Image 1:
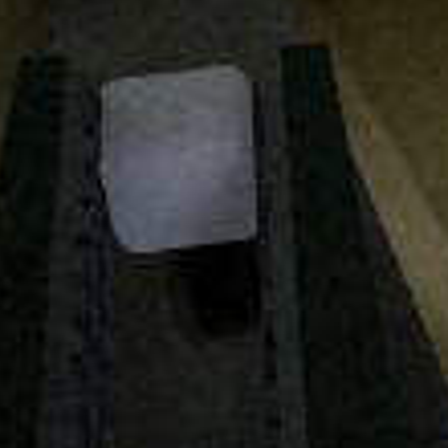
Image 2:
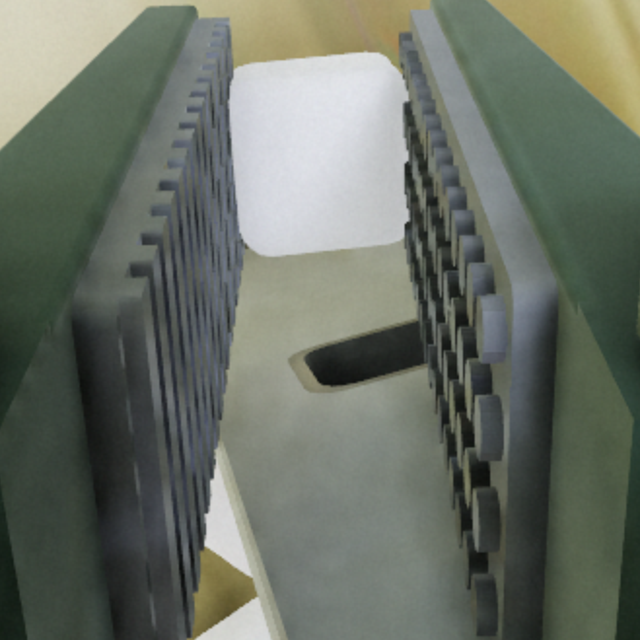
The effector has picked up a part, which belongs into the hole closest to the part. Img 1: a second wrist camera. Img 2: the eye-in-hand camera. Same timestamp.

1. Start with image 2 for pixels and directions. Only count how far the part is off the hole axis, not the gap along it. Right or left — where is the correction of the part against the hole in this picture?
Right

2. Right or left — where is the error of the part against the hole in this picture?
Left

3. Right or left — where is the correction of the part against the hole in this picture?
Right

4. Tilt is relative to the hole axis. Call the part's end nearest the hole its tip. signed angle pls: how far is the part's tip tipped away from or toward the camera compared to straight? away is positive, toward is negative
+6°

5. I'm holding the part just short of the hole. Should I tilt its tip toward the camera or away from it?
Toward the camera.

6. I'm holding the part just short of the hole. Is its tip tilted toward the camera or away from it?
Away from the camera.

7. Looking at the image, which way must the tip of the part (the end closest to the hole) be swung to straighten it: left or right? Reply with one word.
right

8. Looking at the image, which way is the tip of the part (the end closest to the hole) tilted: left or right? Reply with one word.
left

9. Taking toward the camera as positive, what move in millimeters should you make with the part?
-1.7 mm
